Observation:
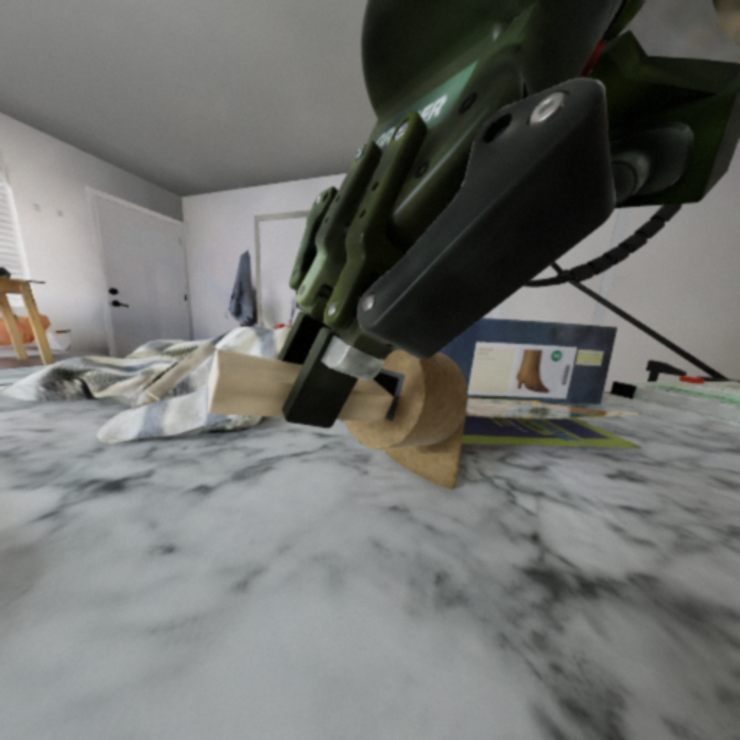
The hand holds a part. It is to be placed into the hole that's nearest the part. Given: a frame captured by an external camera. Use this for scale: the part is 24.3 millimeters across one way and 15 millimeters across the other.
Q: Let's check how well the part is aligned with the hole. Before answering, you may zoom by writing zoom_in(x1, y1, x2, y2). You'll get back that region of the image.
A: zoom_in(210, 290, 480, 560)
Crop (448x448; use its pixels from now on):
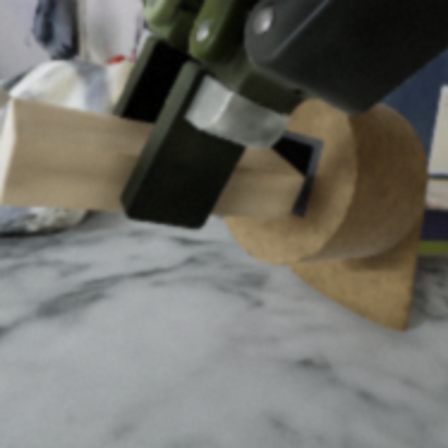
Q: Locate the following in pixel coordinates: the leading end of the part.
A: (277, 179)
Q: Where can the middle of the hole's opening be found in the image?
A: (274, 164)
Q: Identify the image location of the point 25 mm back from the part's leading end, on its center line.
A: (211, 171)
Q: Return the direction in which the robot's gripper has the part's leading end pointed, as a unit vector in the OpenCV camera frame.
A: [0.79, 0.16, 0.59]
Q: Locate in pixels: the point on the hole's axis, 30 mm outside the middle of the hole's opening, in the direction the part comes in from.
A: (204, 154)
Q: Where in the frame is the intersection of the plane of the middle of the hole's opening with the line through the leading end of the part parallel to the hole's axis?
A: (283, 180)
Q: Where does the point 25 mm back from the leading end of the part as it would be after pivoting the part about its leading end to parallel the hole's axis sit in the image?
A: (217, 172)
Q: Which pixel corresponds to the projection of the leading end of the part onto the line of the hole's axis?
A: (267, 163)
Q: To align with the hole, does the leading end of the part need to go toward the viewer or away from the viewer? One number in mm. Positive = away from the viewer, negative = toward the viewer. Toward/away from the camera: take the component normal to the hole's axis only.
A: 5
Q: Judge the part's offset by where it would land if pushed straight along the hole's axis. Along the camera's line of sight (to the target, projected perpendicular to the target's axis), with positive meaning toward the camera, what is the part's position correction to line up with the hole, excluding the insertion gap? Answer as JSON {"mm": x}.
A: {"mm": -5}
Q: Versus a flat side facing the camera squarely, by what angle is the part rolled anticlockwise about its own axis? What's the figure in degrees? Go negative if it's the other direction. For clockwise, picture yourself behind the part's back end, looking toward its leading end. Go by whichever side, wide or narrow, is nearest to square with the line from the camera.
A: -25.2
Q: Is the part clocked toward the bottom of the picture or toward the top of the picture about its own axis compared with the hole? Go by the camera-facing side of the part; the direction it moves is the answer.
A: Down
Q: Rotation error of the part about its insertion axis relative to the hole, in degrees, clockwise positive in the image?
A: +13.3
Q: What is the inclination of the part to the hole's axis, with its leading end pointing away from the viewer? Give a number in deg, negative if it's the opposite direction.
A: -7.4
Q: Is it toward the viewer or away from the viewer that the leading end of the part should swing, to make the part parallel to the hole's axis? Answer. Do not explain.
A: Away
